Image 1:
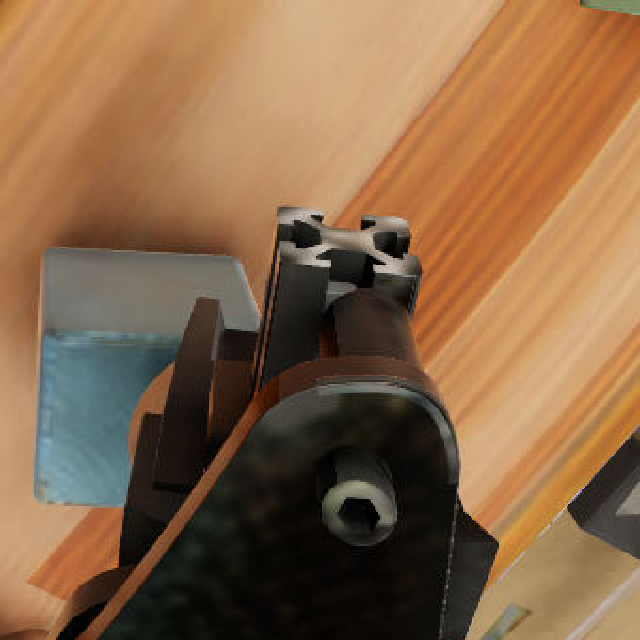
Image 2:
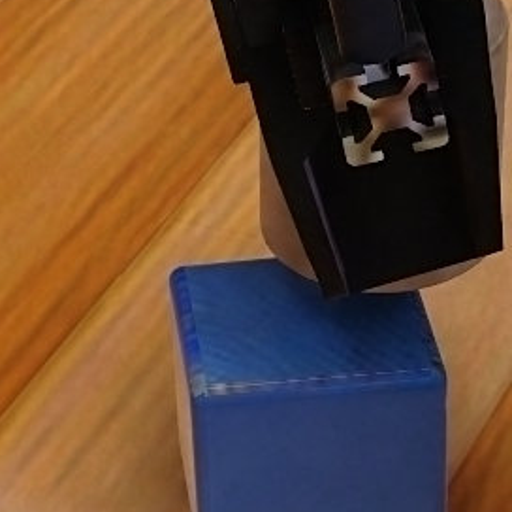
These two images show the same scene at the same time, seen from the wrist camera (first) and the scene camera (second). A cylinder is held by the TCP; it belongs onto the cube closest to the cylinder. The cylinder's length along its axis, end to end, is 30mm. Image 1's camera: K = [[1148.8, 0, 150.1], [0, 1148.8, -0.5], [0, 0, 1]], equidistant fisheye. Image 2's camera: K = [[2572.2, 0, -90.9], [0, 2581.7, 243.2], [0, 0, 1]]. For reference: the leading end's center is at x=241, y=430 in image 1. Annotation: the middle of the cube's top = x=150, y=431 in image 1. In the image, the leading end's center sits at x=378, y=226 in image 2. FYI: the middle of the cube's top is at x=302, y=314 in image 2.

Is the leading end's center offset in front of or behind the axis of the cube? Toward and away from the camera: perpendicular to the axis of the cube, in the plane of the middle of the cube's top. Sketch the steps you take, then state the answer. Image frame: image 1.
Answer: Image 1: leading end at x=241, y=430, cube at x=150, y=431
Image 2: leading end at x=378, y=226, cube at x=302, y=314
Let g be the gap along the axis, d the offset away from image 1's camera, and s the offset to the right in image 1
s ≈ 11.6 mm
In image 1 it looks 1.6 mm out along the axis: 0.56 g + 0.82 d - 0.05 s = 1.6
In image 2 it looks 10.6 mm out along the axis: 0.82 g - 0.53 d + 0.22 s = 10.6
Solving: g = 8.0 mm, d = -2.8 mm
Final answer: In front
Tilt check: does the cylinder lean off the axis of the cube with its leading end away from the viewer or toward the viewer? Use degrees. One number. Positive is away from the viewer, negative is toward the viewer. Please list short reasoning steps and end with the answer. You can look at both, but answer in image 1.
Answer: If it were straight, the cylinder would be seen about 35° from end-on
It's seen about 37° from end-on
Its rear end leans 37 - 35 = 2° away from the viewer, so its leading end points toward the viewer
Final answer: -2
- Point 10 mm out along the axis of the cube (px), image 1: x=157, y=473
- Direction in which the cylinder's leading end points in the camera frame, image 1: [-0.10, -0.24, 0.96]
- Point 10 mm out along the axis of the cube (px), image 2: x=300, y=247
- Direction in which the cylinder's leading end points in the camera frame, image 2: [0.09, 0.82, 0.56]
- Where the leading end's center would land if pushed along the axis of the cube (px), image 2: x=379, y=280
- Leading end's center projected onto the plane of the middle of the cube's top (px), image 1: x=232, y=397
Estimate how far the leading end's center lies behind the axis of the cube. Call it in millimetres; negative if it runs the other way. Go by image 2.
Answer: 7.2
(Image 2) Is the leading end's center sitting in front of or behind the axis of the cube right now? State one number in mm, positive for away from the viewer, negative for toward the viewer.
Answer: 7.2
